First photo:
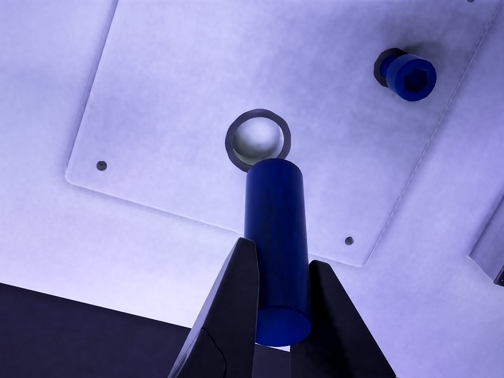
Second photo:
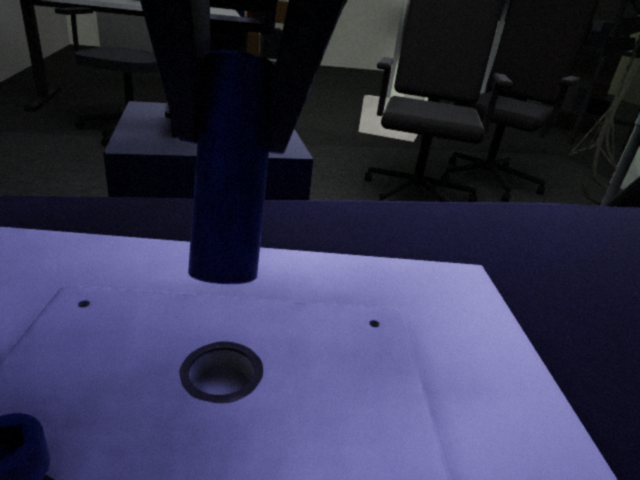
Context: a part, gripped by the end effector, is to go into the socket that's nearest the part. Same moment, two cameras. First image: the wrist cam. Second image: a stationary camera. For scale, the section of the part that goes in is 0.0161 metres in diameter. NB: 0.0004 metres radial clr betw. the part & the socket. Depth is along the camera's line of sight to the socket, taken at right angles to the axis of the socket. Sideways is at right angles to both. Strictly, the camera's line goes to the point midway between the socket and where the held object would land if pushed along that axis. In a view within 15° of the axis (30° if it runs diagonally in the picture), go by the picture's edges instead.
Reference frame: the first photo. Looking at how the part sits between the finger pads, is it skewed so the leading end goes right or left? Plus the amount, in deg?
0°
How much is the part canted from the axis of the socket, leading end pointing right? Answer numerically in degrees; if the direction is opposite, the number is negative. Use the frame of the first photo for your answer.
+16
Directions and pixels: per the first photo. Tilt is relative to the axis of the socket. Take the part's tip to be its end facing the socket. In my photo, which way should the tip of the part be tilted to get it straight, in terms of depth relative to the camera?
Away from the camera
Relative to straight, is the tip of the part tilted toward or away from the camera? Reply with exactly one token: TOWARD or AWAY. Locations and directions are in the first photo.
TOWARD
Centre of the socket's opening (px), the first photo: (258, 142)
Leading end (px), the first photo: (274, 178)
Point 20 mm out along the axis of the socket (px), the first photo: (269, 164)
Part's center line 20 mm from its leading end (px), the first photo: (275, 230)
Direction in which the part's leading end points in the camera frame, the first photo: [0.01, -0.69, 0.73]
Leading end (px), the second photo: (223, 276)
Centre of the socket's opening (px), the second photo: (221, 369)
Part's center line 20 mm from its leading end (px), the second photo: (229, 192)
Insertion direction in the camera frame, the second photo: [-0.11, 0.87, 0.48]
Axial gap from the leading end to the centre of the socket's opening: 2.98 cm
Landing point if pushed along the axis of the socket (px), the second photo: (222, 368)
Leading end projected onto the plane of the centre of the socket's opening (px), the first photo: (258, 144)
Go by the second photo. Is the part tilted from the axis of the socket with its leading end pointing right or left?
Left
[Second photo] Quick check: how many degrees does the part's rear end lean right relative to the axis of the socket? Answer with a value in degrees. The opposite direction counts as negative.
+4
